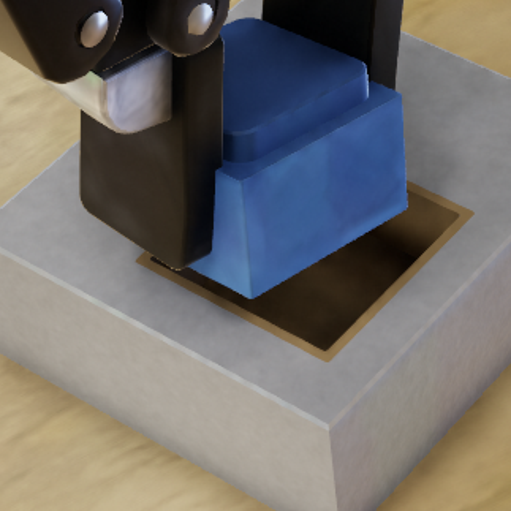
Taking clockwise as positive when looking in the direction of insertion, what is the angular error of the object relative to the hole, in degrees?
7°
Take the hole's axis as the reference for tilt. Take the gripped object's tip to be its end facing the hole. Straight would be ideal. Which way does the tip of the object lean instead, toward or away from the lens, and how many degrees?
Toward the lens, 13°
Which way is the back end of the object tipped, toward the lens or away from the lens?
Away from the lens
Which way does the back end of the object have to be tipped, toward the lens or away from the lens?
Toward the lens
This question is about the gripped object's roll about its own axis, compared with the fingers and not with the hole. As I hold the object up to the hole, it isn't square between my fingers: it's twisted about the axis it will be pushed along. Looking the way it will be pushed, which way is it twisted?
Clockwise
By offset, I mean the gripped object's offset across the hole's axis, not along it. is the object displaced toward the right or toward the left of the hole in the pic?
toward the left
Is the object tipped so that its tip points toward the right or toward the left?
Its tip points toward the left.
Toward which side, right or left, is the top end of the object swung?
right
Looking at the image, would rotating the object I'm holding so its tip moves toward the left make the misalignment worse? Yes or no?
Yes
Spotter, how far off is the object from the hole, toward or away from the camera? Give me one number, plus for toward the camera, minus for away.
+1 mm
